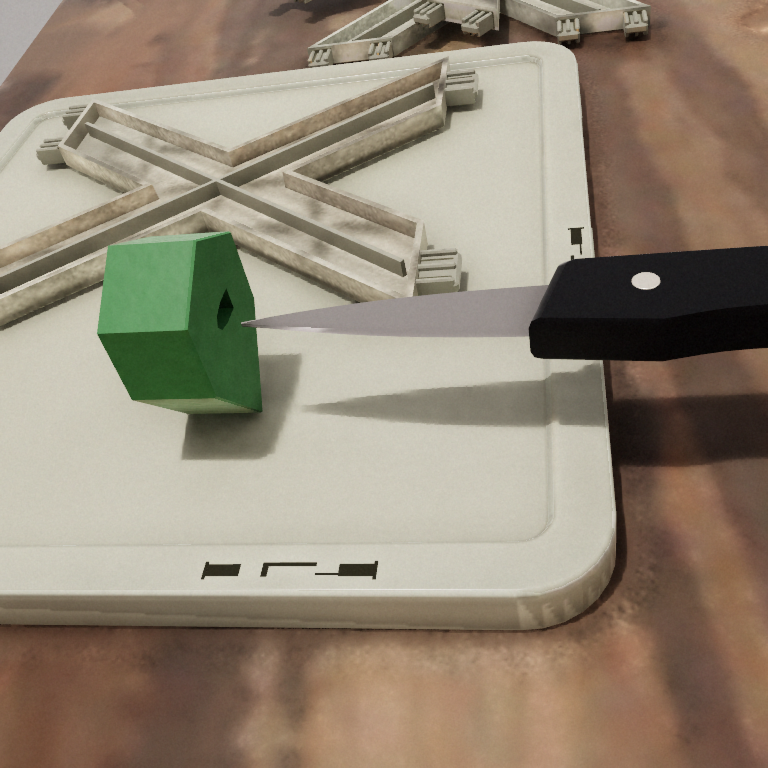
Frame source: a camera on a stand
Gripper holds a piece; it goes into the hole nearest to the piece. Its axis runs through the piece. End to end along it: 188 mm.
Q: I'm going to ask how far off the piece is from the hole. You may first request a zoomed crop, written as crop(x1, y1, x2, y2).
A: crop(160, 210, 370, 420)
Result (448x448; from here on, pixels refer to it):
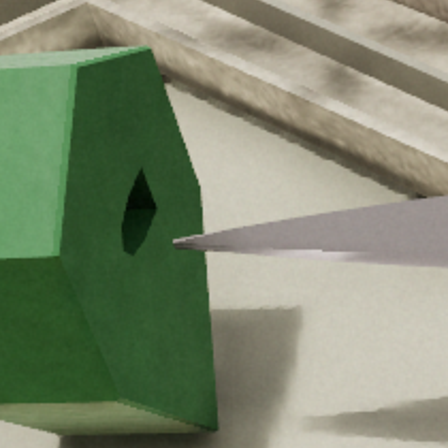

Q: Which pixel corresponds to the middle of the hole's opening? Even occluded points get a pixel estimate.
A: [136, 218]

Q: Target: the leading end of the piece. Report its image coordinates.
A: [174, 245]

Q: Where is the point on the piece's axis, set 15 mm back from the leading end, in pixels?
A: [306, 239]

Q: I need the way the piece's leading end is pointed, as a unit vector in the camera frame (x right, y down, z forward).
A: [-0.97, 0.02, 0.23]

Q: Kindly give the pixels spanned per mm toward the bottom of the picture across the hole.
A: 9.2

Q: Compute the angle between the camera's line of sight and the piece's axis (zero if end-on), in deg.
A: 68

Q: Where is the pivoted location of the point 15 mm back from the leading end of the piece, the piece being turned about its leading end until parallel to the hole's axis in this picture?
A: [306, 239]

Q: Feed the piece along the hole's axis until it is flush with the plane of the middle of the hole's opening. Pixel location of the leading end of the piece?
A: [139, 246]

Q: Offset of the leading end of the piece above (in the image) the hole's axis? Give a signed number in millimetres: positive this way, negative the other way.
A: -3.0

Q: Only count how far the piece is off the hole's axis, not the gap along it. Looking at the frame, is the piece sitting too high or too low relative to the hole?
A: Too low

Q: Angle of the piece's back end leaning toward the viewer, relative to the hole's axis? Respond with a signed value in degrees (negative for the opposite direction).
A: 0

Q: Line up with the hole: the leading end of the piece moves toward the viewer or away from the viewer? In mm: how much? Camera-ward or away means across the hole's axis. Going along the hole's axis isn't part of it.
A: 0.5 mm toward

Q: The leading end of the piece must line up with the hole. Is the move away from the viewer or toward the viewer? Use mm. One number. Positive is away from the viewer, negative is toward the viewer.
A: -0.5

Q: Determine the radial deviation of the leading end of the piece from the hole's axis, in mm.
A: 3.1
